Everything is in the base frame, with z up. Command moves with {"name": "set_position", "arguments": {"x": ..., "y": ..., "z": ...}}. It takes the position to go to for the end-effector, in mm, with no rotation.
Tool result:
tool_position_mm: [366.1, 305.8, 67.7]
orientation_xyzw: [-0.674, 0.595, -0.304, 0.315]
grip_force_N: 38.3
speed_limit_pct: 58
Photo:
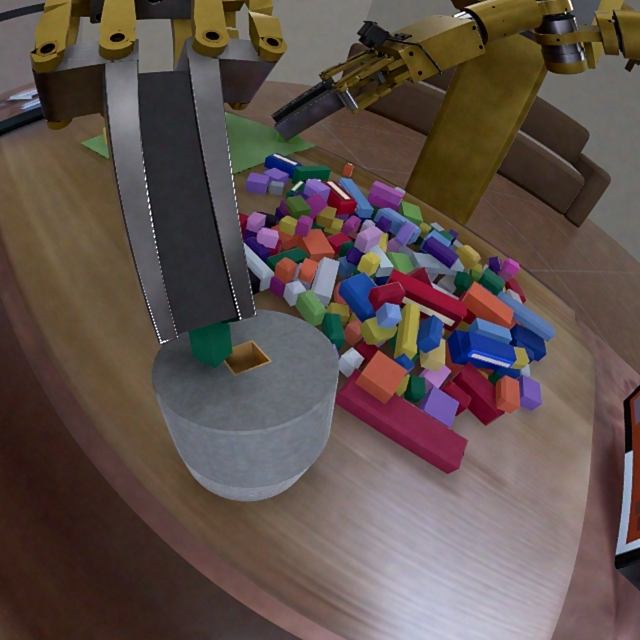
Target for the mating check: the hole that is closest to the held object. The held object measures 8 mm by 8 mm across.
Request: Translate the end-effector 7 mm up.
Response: {"name": "set_position", "arguments": {"x": 366.1, "y": 305.8, "z": 74.7}}
